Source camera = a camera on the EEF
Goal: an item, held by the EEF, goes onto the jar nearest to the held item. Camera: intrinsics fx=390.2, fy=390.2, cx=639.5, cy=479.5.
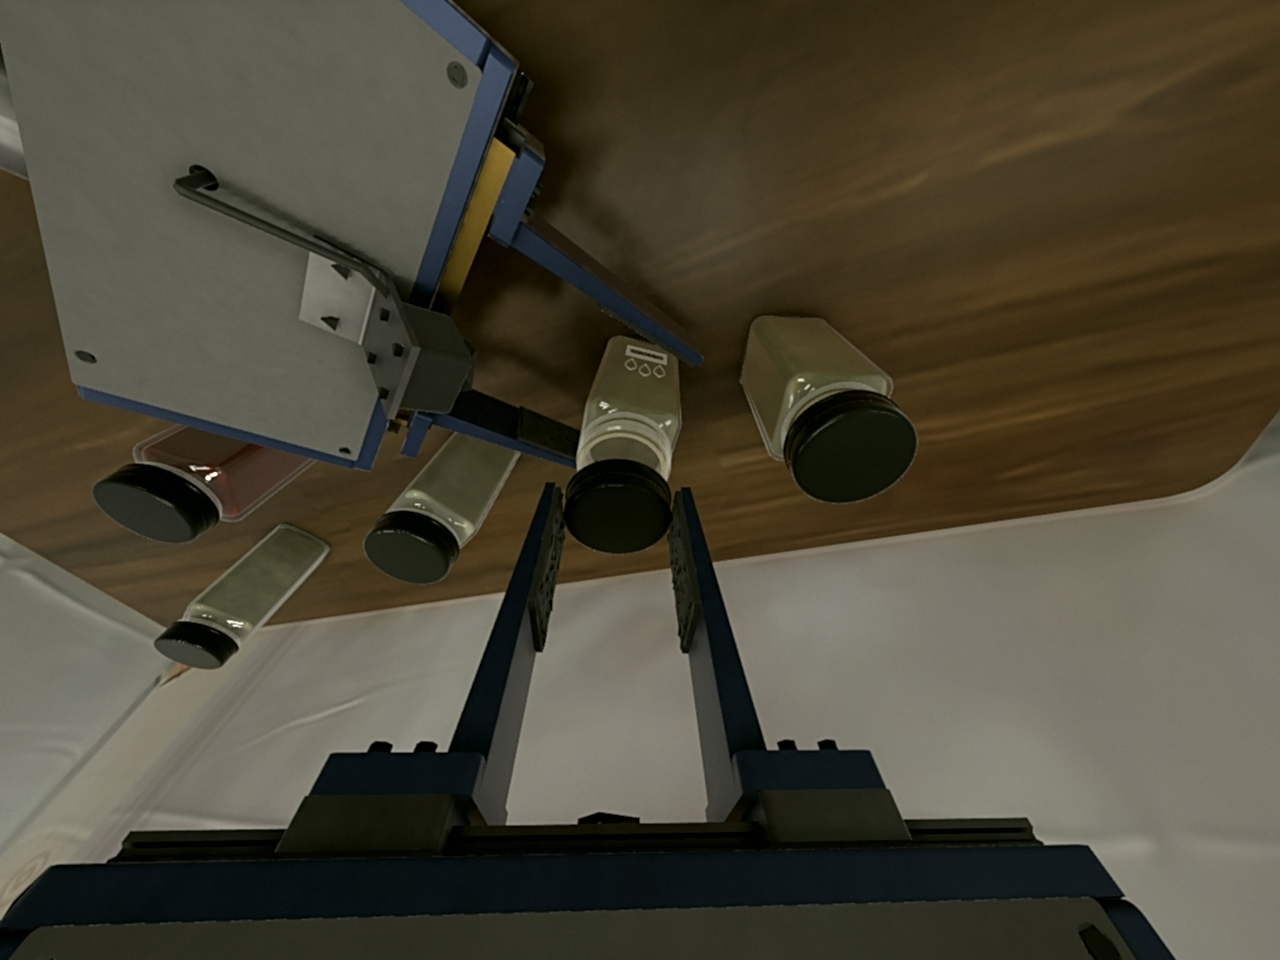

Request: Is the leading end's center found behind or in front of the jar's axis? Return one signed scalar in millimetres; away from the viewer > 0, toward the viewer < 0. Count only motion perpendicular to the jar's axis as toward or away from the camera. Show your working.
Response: Leading end at (618, 498), jar at (622, 472)
Gap along the axis ≈ 5.4 mm
Pushed straight on, it lands at (619, 490)
Its miss has a component of 18.1 px away from the viewer
Scale that way ≈ 2.0 px/mm
Offset = 18.1 / 2.0 = 9.0 mm
Answer: +9.0

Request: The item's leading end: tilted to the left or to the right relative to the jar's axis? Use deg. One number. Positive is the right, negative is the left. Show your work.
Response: Leading end at (618, 498)
10 mm back along its center line: (617, 517)
If it were straight, that would be at (616, 515)
The difference has a component of 2.0 px to the right
At about 2.68 px/mm, that's 2.0 / 2.68 = 0.7 mm
Its rear end leans asin(0.7 / 10) = 4° that way, so its leading end points to the left
Answer: -4

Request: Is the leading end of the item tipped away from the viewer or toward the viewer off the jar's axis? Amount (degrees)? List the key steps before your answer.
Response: If it were straight, the item would be seen about 40° from end-on
It's seen about 45° from end-on
Its rear end leans 45 - 40 = 5° away from the viewer, so its leading end points toward the viewer
Answer: 5° toward

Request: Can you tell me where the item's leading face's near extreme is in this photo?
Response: (625, 458)

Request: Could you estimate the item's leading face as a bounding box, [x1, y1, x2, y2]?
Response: [565, 457, 671, 532]

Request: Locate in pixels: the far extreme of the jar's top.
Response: (616, 506)

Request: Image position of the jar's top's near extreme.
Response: (628, 432)

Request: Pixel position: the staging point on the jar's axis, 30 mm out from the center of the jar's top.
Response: (613, 525)

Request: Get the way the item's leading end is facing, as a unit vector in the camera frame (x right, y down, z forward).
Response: [0.00, -0.67, 0.74]
